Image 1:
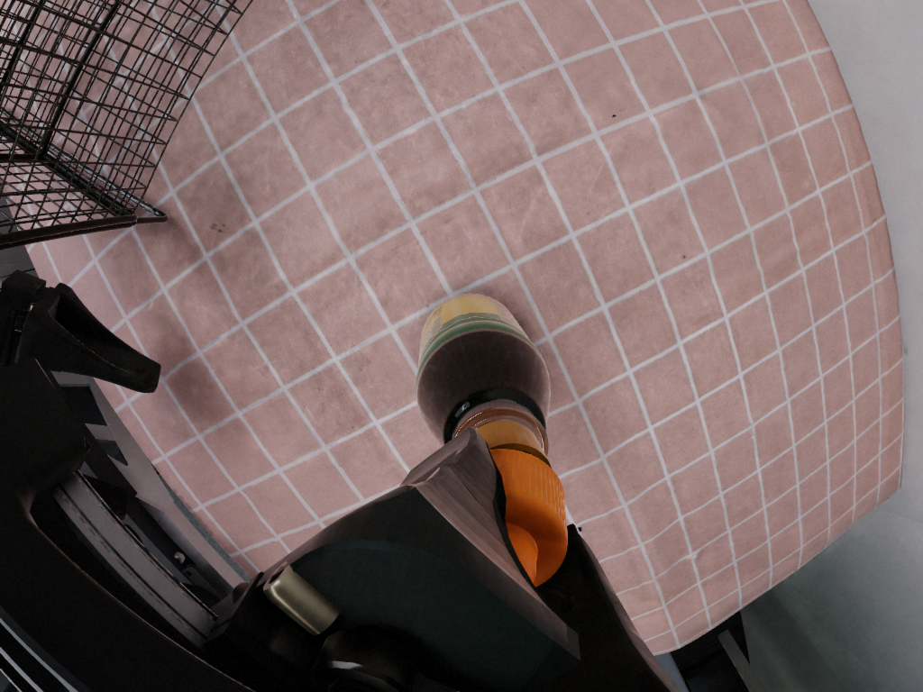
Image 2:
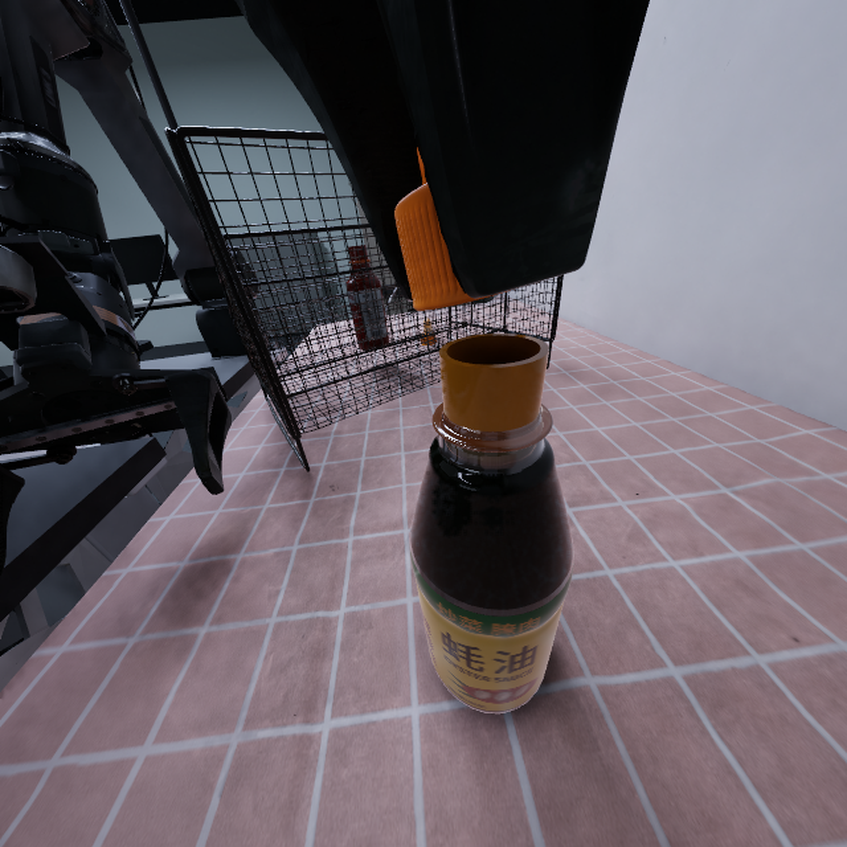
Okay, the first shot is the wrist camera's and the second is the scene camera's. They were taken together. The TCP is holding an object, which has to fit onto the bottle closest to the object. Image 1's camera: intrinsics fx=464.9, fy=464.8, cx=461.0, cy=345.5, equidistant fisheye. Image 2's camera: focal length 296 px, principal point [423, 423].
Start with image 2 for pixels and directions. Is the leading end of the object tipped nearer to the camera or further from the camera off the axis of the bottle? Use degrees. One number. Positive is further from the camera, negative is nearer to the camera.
-3.2
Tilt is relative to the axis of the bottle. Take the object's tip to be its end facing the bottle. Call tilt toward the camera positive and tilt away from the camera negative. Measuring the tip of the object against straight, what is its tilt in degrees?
+3.2°
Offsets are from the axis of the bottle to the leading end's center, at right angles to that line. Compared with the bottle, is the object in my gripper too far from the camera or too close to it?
It's too far from the camera.
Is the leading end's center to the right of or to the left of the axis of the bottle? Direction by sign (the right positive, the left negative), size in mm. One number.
-3
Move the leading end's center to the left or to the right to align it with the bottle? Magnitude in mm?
3 mm right
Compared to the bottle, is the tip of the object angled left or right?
Right.
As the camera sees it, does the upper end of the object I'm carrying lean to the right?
No
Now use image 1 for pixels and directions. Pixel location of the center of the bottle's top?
[508, 482]
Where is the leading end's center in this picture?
[503, 501]
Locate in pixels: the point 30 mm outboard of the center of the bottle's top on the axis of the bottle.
[527, 553]
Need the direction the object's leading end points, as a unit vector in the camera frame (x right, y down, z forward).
[0.12, -0.26, 0.96]
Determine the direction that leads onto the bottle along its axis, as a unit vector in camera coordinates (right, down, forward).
[-0.06, -0.28, 0.96]
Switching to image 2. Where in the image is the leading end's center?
[480, 291]
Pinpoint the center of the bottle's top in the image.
[491, 348]
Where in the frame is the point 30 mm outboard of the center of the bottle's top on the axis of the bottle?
[495, 189]
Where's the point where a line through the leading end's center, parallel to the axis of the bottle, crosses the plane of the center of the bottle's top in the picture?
[480, 344]
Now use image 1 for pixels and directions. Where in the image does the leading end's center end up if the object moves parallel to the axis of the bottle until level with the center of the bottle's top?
[497, 476]
